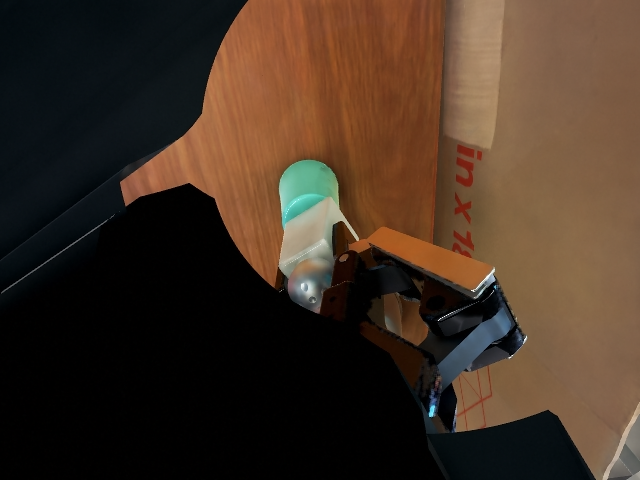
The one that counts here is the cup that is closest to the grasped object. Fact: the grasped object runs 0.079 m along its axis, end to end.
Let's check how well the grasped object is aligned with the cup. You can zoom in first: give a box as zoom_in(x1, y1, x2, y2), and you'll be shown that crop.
zoom_in(230, 120, 420, 310)
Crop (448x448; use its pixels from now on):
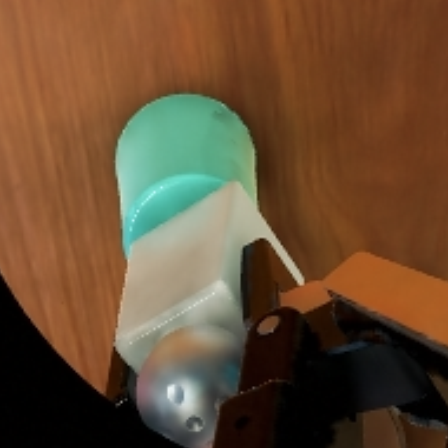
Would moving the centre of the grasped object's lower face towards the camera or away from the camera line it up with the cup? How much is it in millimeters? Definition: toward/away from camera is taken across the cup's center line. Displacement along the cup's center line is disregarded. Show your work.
Leading end at [217, 261], cup at [192, 241]
Gap along the axis ≈ 5.2 mm
Pushed straight on, it lands at [216, 253]
Its miss has a component of 14.9 px away from the camera
Scale that way ≈ 3.23 px/mm
Offset = 14.9 / 3.23 = 4.6 mm
Answer: Towards, 4.6 mm
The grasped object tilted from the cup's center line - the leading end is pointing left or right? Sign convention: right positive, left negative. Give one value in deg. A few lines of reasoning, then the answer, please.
Leading end at [217, 261]
50 mm back along its center line: [205, 349]
If it were straight, that would be at [232, 359]
The difference has a component of 25.5 px left
At about 4.5 px/mm, that's 25.5 / 4.5 = 5.7 mm
Its back end leans asin(5.7 / 50) = 7° that way, so its leading end points right
Answer: +7
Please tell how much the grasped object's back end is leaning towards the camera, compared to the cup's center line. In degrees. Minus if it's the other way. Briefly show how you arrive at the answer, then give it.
Leading end at [217, 261]
50 mm back along its center line: [205, 349]
If it were straight, that would be at [232, 359]
The difference has a component of 11.3 px towards the camera
At about 3.82 px/mm, that's 11.3 / 3.82 = 3.0 mm
Its back end leans asin(3.0 / 50) = 3° that way, so its leading end points away from the camera
Answer: +3
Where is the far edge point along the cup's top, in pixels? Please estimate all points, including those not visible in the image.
[199, 301]
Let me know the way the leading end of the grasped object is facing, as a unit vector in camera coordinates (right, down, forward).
[0.06, -0.41, 0.91]
